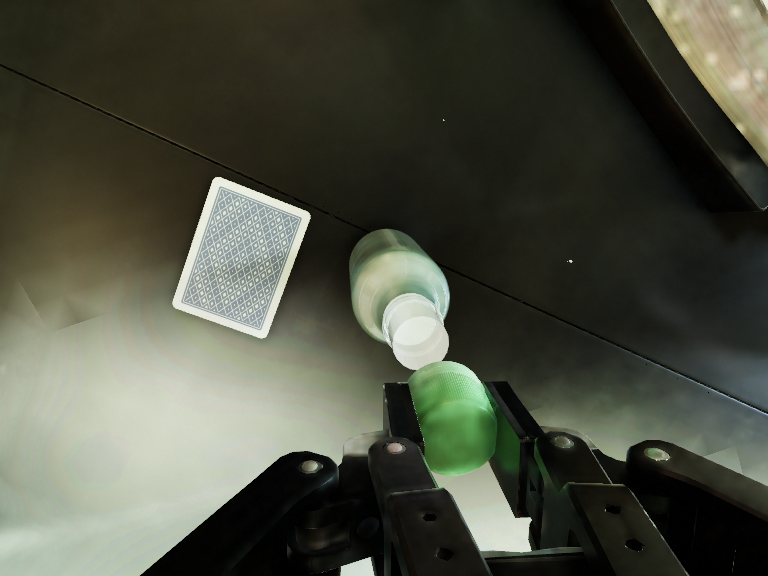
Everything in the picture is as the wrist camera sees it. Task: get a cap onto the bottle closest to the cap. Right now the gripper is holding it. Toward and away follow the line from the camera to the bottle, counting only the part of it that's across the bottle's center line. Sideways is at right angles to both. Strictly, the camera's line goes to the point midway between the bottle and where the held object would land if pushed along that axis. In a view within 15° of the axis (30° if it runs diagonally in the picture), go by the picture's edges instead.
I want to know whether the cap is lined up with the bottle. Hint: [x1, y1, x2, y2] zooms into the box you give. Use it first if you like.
[360, 240, 590, 470]
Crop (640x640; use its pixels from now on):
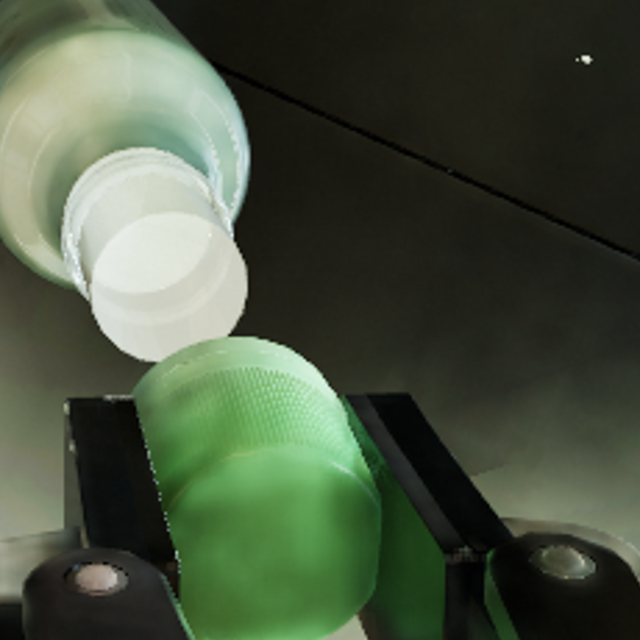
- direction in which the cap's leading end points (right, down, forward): [-0.07, -0.34, 0.94]
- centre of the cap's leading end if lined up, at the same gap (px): (210, 384)
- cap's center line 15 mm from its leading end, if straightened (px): (253, 496)
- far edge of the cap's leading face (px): (265, 522)
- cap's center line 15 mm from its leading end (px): (252, 512)
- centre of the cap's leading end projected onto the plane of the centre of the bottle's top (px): (183, 332)
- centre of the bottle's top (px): (168, 288)

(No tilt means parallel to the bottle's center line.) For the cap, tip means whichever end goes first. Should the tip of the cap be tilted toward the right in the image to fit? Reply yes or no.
no

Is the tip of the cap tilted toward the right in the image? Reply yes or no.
yes

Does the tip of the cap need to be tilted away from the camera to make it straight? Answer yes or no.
yes

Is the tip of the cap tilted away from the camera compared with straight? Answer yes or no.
no

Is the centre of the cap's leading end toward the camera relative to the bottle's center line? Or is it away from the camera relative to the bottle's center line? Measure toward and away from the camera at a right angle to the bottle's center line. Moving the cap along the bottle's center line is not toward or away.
away

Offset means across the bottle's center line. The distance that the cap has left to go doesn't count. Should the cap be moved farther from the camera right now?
No
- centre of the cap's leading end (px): (227, 435)
